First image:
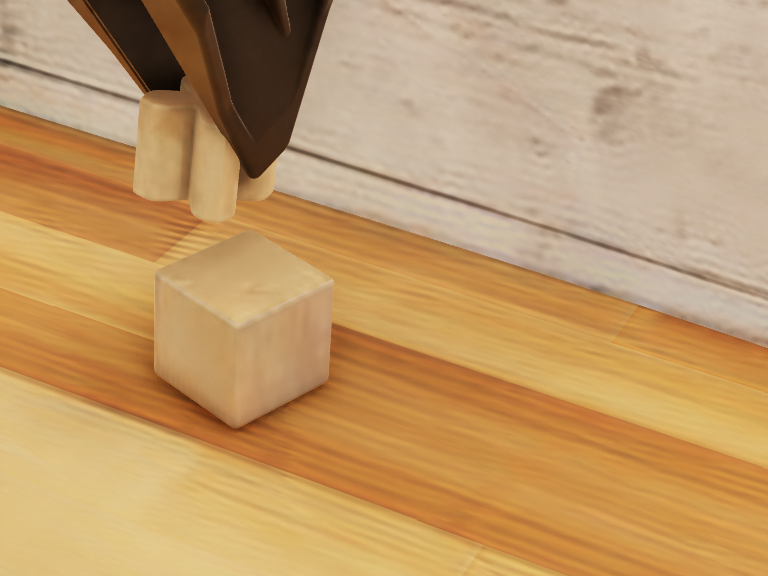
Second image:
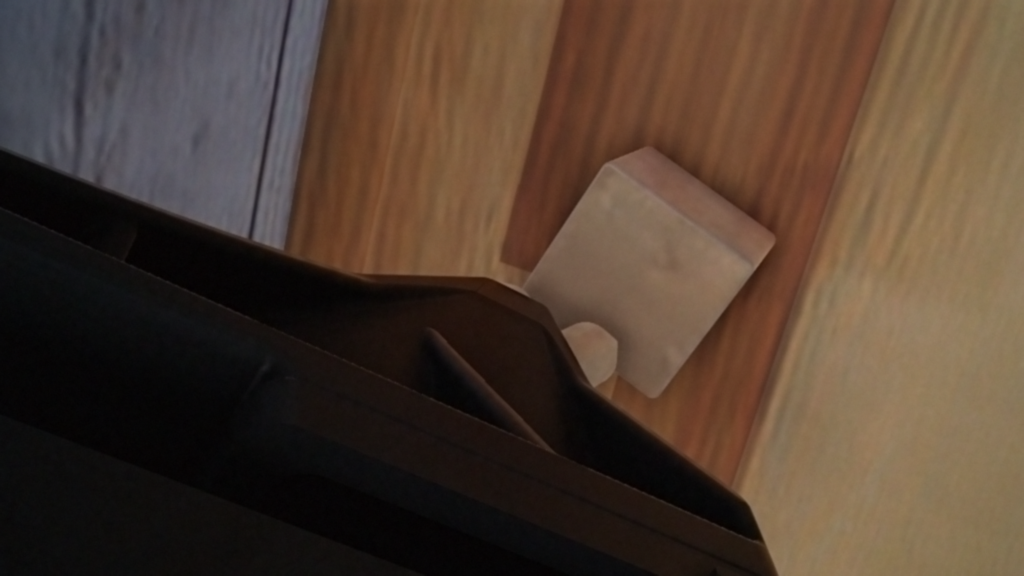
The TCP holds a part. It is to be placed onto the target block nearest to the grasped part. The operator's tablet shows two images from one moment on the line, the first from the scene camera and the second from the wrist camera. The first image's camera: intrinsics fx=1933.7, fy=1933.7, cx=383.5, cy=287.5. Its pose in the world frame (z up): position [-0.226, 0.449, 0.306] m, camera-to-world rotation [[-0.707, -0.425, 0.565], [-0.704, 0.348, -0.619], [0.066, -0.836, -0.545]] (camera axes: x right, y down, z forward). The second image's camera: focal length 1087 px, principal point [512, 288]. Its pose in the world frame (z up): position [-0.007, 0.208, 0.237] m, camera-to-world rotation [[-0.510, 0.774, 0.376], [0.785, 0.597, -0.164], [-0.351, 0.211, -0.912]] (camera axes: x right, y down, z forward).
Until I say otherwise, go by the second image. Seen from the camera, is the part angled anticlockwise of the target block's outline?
Yes
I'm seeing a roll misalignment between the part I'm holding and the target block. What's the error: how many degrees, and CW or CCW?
16° CCW
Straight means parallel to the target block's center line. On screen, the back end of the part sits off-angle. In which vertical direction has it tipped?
Up
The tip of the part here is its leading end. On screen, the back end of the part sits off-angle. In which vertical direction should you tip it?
Down
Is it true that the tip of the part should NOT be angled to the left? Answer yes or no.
no
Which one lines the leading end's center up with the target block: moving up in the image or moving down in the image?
Up
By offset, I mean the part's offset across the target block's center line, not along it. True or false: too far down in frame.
True
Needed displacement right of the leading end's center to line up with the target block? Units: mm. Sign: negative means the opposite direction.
12.5
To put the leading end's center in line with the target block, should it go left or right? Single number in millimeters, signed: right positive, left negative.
12.5
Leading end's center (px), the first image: [203, 193]
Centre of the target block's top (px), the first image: [244, 273]
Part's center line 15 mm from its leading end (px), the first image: [208, 135]
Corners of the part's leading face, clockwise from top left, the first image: [126, 194], [187, 160], [278, 193], [219, 228]
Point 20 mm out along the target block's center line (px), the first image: [247, 198]
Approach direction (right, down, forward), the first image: [-0.07, 0.84, 0.54]
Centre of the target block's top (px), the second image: [629, 283]
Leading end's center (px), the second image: [536, 373]
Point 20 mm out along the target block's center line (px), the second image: [596, 311]
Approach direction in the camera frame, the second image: [0.35, -0.21, 0.91]
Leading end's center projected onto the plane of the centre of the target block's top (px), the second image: [558, 354]
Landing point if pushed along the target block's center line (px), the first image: [202, 236]
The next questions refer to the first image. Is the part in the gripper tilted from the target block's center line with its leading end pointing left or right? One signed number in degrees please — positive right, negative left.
-4
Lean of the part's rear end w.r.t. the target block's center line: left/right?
Right
